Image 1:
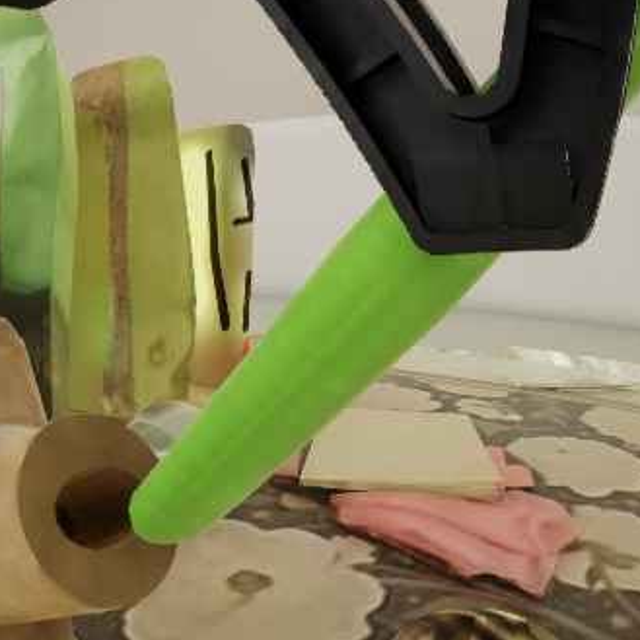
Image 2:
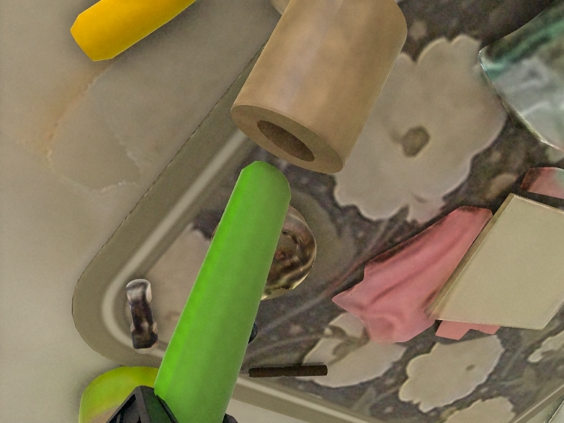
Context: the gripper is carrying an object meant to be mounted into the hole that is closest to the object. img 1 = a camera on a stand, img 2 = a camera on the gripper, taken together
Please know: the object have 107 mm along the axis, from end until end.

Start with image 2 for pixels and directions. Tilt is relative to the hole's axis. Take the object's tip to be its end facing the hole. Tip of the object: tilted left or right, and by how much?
Left by 7°

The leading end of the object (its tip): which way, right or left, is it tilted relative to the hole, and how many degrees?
Left, 7°

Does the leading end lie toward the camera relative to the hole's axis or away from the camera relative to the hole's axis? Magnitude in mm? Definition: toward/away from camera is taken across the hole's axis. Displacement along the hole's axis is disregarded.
away, 6 mm

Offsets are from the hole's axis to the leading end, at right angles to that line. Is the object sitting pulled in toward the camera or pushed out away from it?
Pushed out away from the camera, 6 mm.

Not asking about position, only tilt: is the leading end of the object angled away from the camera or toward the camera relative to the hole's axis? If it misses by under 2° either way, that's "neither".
away
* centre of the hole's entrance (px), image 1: (105, 507)
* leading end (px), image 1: (165, 517)
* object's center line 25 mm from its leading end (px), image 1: (264, 415)
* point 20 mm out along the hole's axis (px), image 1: (198, 471)
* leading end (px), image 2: (270, 175)
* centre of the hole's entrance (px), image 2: (286, 142)
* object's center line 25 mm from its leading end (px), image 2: (238, 265)
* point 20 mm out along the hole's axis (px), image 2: (248, 214)
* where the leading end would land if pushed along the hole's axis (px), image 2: (284, 148)
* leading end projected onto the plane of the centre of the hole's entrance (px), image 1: (131, 528)
